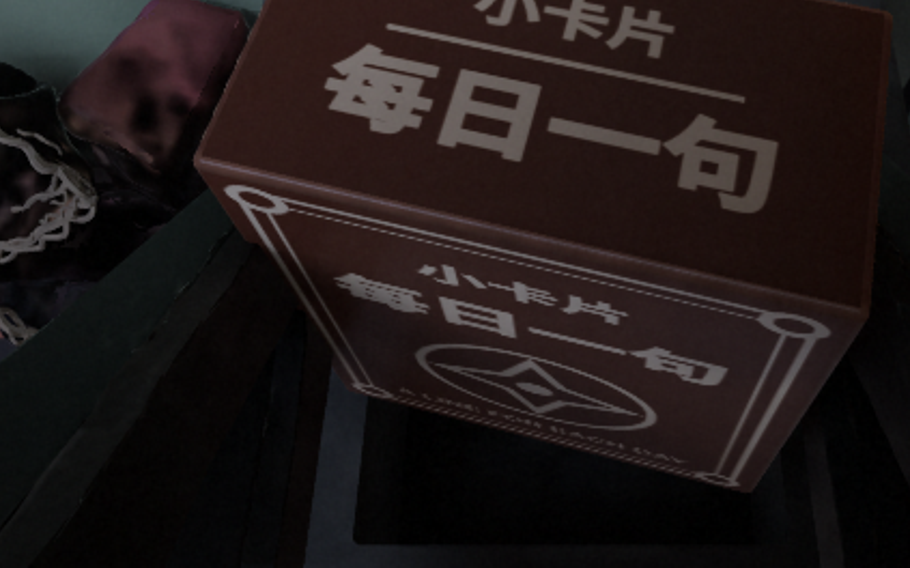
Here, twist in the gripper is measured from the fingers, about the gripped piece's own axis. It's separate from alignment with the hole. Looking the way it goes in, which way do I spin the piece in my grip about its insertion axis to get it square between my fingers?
Counterclockwise

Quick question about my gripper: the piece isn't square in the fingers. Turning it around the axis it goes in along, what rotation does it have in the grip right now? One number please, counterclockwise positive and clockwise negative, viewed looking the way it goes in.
-14°

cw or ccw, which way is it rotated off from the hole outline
cw

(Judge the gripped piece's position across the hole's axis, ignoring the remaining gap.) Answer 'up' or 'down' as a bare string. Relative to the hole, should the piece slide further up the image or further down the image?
down

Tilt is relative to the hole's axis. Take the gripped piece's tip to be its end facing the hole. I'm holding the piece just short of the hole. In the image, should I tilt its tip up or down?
Down
